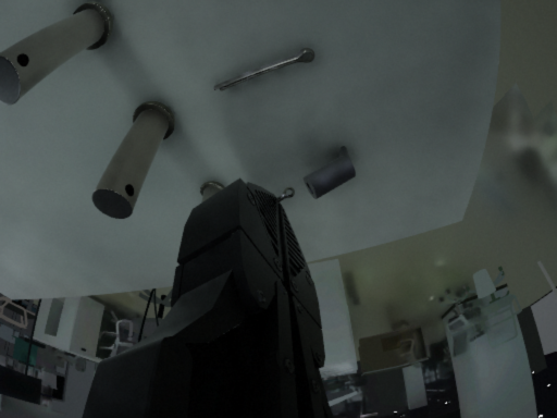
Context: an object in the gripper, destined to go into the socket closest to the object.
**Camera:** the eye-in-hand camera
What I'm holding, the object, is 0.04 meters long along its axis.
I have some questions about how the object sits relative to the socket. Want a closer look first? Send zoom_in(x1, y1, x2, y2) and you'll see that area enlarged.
zoom_in(240, 140, 350, 250)
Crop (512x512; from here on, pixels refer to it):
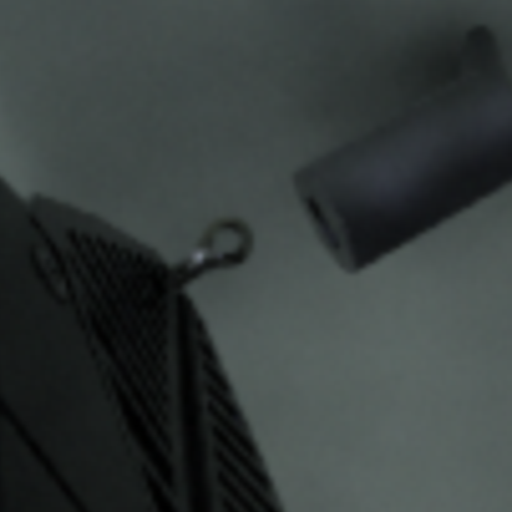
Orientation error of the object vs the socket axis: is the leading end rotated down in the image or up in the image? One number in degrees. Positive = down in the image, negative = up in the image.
-5.2
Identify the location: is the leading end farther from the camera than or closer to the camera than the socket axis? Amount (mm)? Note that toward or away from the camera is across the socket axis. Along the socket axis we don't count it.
Can't tell exactly from this view: probably between 4.0 mm closer and 9.0 mm farther. I'd look again from closer, or from another side.
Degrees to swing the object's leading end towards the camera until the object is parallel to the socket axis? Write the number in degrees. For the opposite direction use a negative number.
-1.5
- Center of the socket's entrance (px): (323, 222)
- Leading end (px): (249, 226)
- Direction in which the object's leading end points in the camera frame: [0.82, -0.57, 0.04]
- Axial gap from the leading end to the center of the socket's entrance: 8.6 mm
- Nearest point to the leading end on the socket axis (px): (264, 255)
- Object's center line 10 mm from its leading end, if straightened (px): (180, 265)
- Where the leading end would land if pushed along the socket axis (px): (307, 193)
